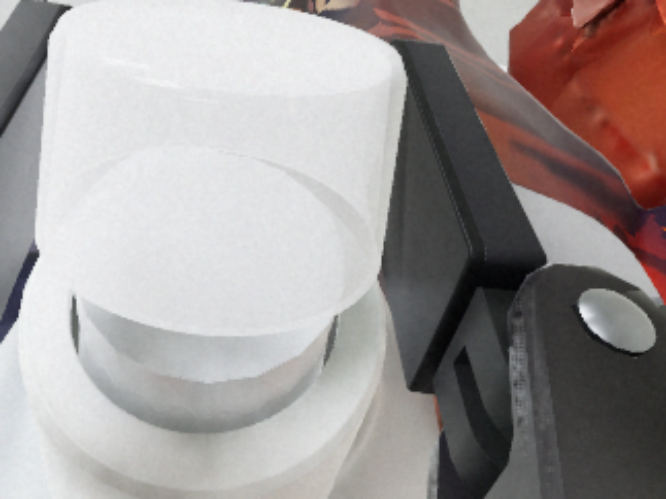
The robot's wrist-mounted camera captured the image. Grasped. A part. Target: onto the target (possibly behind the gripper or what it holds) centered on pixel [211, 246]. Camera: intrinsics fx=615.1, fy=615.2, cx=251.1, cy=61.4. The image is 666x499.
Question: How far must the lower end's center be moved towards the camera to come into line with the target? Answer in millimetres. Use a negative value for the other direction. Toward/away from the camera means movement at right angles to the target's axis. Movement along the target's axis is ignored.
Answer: -3.1
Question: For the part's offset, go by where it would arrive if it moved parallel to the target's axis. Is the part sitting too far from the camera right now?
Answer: No
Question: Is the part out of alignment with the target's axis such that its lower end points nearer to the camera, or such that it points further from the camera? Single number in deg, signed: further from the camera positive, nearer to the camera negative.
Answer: -20.9
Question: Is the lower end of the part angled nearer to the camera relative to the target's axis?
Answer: Yes
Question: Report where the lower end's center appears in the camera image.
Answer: [213, 218]
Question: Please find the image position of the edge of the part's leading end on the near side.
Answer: [204, 336]
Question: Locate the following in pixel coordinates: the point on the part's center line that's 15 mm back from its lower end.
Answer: [224, 115]
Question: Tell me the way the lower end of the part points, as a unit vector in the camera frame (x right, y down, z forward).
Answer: [-0.12, 0.96, 0.26]
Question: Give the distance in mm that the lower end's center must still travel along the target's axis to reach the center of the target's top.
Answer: 10.4 mm
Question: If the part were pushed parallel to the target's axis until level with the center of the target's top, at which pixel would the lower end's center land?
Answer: [208, 264]
